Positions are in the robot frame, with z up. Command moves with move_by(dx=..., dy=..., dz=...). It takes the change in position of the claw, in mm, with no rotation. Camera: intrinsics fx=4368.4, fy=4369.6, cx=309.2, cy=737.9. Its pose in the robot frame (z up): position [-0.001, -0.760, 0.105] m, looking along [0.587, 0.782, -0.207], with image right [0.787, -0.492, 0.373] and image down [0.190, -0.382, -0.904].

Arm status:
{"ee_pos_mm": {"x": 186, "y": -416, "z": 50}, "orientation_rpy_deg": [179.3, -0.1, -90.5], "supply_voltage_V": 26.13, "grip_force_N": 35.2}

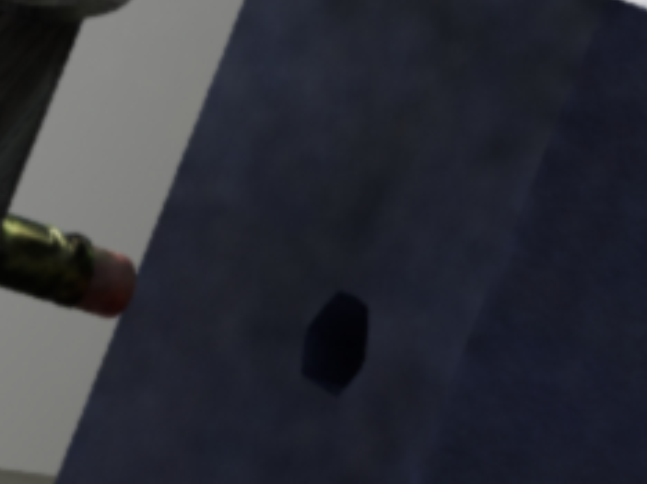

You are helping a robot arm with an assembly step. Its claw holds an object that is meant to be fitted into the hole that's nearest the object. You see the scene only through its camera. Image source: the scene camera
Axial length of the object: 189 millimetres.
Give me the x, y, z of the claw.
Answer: {"x": 186, "y": -416, "z": 50}

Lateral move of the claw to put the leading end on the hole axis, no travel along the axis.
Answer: move_by(dx=0, dy=-11, dz=2)
